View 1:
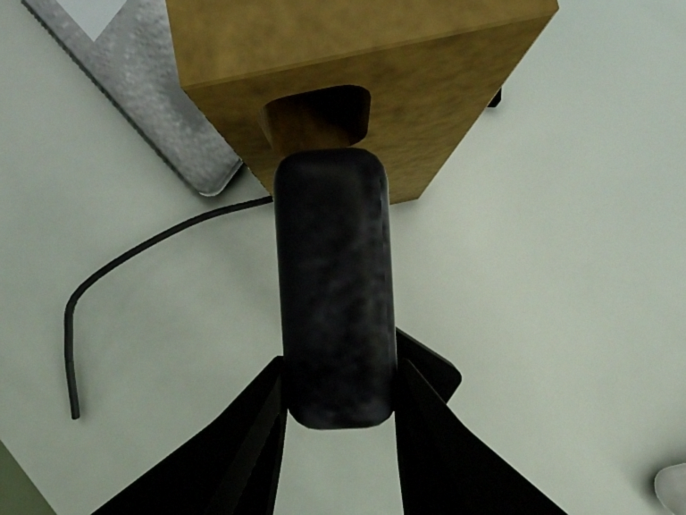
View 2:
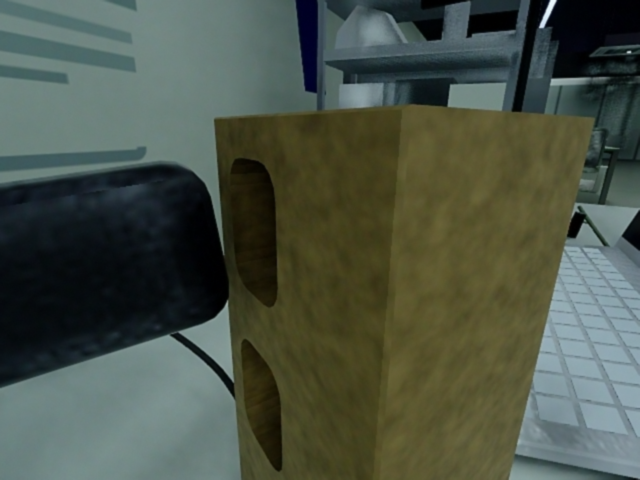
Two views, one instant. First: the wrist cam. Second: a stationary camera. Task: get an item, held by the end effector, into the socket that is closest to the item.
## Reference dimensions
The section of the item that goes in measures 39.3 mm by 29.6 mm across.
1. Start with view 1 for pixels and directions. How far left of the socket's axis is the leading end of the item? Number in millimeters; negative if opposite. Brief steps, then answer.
Leading end at [330, 158], socket at [317, 127]
Gap along the axis ≈ 10.5 mm
Pushed straight in, it lands at [323, 123]
Its miss has a component of 6.1 px right
Scale that way ≈ 3.47 px/mm
Offset = 6.1 / 3.47 = 1.8 mm
Final answer: -1.8
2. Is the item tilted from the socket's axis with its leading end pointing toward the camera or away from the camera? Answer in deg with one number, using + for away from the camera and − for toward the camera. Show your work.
If it were straight, the item would be seen about 70° from end-on
It's seen about 78° from end-on
Its back end leans 78 - 70 = 8° away from the camera, so its leading end points toward the camera
Final answer: -8
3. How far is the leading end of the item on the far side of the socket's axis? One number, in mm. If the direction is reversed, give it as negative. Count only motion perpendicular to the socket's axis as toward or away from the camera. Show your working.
View 1: leading end at [330, 158], socket at [317, 127]
View 2: leading end at [216, 233], socket at [251, 232]
Let g be the gap along the axis, d the offset away from view 1's camera, and s the offset to the right in view 1
s ≈ 1.8 mm
In view 1 it looks 8.9 mm out along the axis: 0.91 g + 0.41 d = 8.9
In view 2 it looks -1.0 mm across the axis (down is positive): 0.96 d + 0.29 s = -1.0
Solving: g = 10.5 mm, d = -1.6 mm
Final answer: -1.6
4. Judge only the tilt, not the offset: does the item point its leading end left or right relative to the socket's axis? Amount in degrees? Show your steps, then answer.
Leading end at [330, 158]
50 mm back along its center line: [339, 333]
If it were straight, that would be at [366, 334]
The difference has a component of 27.1 px left
At about 3.57 px/mm, that's 27.1 / 3.57 = 7.6 mm
Its back end leans asin(7.6 / 50) = 9° that way, so its leading end points right
Final answer: 9° right
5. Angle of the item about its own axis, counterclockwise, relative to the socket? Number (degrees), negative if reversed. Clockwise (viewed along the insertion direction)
1
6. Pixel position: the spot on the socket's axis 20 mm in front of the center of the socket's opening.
[331, 193]
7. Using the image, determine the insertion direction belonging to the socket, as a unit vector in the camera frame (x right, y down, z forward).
[-0.20, -0.98, 0.09]
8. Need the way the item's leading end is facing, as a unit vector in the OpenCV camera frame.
[-0.05, -1.00, -0.04]
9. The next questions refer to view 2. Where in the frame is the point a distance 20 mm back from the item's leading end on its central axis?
[131, 252]
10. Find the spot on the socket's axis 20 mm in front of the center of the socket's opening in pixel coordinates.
[176, 243]
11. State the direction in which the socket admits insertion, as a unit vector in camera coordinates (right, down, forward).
[0.83, -0.16, 0.53]
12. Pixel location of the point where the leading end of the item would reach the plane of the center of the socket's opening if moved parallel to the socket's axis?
[254, 228]
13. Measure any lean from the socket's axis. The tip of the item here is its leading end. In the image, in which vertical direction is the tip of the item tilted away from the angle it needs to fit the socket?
Up
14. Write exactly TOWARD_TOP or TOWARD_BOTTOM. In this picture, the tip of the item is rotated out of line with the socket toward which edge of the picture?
TOWARD_TOP
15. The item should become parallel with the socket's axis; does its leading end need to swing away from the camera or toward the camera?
Away
